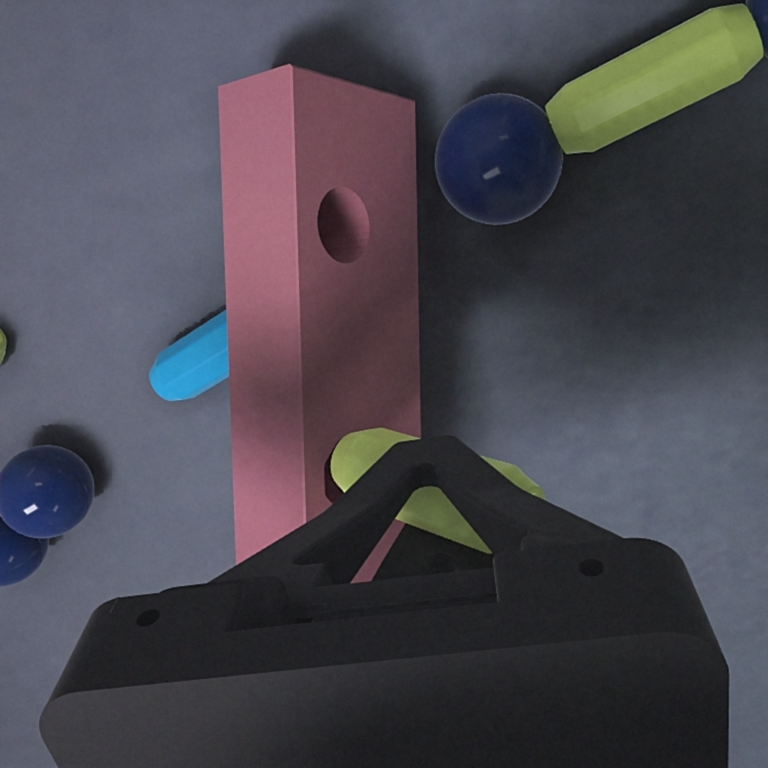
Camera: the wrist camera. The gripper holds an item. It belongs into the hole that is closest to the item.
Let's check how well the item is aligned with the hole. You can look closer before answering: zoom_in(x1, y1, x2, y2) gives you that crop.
zoom_in(190, 330, 410, 550)
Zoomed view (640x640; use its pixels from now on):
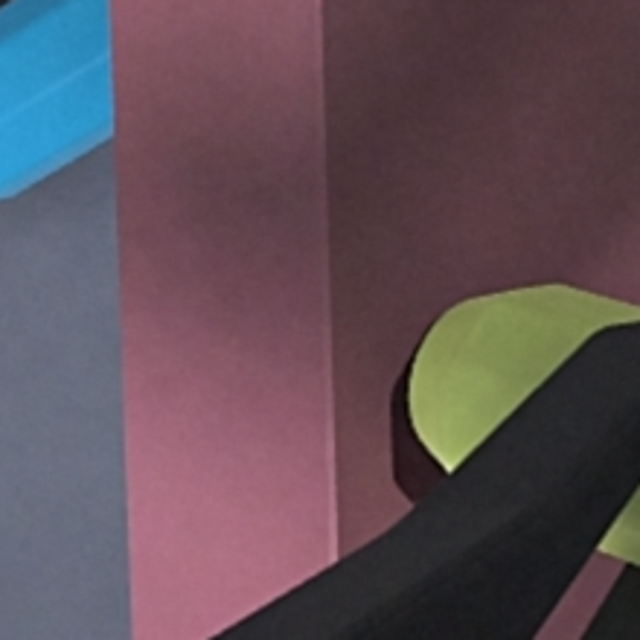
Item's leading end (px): (464, 376)
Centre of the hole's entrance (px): (466, 419)
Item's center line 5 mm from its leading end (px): (507, 390)
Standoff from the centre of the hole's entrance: 0.0054 m
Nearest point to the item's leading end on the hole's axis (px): (512, 426)
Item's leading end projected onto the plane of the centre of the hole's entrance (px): (418, 370)
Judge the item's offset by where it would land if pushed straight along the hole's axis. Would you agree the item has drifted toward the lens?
Yes
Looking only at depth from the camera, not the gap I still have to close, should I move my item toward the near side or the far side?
Toward the far side.
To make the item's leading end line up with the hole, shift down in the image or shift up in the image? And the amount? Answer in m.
Down, 0.0036 m
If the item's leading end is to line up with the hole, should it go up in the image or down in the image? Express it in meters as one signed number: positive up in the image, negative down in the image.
-0.0036
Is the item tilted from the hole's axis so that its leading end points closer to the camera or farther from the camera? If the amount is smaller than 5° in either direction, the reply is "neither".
neither
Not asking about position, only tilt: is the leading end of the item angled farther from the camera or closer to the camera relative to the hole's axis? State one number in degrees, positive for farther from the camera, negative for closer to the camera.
-1.6
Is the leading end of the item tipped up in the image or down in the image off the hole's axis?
Up
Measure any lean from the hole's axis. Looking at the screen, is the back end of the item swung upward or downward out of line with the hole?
downward
